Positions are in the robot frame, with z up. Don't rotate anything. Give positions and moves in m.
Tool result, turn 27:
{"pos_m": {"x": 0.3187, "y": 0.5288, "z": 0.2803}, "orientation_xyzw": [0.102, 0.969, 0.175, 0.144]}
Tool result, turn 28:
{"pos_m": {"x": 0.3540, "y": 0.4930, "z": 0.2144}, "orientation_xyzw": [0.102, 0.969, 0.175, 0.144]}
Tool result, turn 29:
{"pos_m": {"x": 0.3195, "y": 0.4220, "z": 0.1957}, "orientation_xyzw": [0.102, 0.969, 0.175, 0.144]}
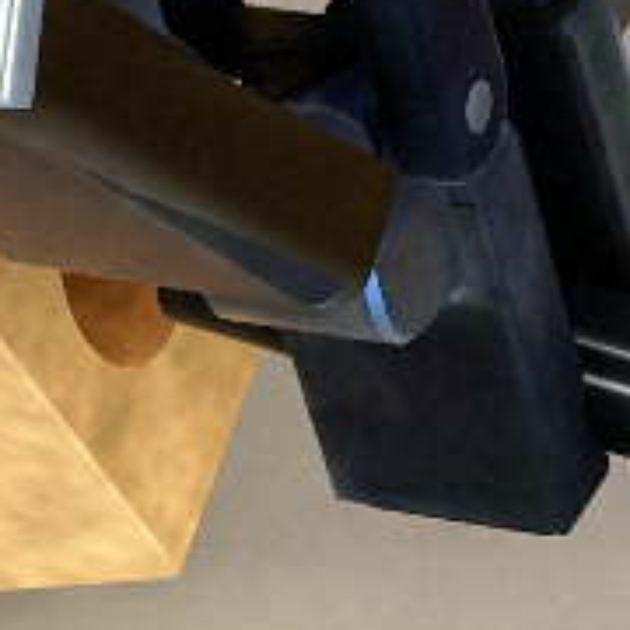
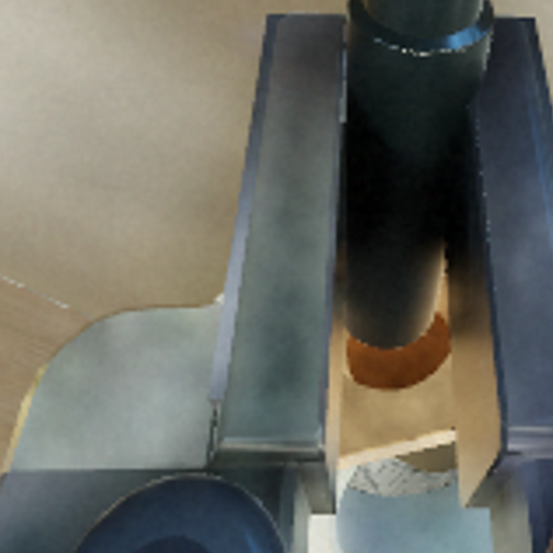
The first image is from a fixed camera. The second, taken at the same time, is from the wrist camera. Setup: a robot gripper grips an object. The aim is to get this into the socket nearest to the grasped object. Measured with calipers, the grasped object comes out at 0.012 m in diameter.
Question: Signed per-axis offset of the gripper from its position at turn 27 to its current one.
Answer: {"x": 0.0008, "y": -0.1068, "z": -0.0846}
